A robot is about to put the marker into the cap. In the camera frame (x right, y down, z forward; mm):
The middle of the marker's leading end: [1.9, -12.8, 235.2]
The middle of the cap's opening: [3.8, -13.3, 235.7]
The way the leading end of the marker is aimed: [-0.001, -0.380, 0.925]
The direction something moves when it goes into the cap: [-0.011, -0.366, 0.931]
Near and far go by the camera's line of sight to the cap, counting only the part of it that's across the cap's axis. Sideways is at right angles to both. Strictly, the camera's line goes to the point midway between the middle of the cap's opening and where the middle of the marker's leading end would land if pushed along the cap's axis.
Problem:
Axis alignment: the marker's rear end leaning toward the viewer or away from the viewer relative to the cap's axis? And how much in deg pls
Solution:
Away, 0.9°
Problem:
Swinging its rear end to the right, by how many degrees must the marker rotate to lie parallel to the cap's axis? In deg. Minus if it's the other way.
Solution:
0.7
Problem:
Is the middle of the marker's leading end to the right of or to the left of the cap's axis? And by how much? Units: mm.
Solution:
Left, 1.9 mm
